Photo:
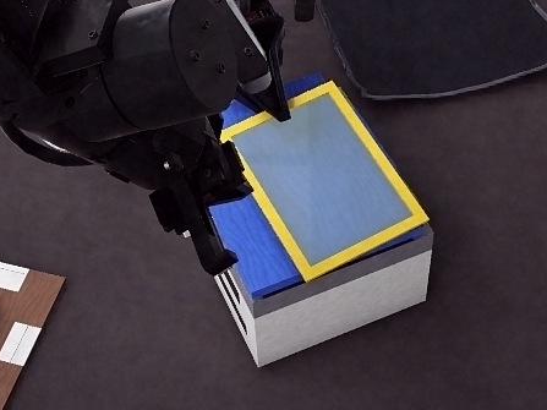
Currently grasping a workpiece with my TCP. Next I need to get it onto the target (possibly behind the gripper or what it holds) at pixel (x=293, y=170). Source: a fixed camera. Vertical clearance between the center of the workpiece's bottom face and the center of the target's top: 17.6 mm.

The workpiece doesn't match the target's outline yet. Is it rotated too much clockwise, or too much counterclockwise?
It's rotated too much counterclockwise.

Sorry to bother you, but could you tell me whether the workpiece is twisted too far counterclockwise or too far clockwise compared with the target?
Counterclockwise

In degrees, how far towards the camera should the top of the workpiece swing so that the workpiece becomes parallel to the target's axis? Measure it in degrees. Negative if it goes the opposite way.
-10.5

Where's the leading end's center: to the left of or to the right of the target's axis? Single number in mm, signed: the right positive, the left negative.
20.2

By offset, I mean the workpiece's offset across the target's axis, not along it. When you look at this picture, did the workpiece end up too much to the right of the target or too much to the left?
right

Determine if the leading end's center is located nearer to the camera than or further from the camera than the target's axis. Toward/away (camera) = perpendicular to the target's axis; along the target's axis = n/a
nearer

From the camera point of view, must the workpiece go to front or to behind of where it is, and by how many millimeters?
To behind, 20.9 mm

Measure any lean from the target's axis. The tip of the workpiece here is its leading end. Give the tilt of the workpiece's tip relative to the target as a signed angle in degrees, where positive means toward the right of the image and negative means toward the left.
-3.8°

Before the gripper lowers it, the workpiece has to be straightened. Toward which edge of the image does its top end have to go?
Left

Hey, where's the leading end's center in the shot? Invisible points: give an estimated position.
[319, 177]

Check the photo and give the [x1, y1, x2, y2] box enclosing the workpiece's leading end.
[216, 82, 428, 282]

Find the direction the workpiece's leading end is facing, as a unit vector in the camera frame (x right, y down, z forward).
[0.01, 0.53, 0.85]

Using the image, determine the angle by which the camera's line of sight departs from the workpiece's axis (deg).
28.9°

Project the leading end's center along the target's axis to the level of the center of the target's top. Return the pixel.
[319, 191]
